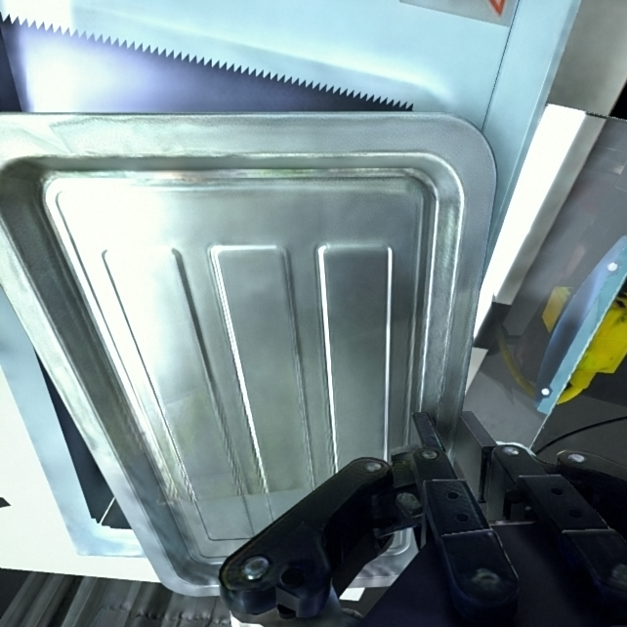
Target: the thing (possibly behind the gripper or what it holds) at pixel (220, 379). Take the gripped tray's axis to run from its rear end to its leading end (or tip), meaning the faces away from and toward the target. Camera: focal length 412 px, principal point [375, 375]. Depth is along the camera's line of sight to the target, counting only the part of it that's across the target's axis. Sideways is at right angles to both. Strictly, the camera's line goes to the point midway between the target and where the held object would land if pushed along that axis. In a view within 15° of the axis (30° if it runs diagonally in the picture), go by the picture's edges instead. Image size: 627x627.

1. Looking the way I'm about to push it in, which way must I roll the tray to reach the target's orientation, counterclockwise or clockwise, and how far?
Clockwise, 10°.
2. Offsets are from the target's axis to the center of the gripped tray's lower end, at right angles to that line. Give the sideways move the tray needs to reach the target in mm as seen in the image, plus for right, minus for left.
-29.2 mm
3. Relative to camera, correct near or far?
Near
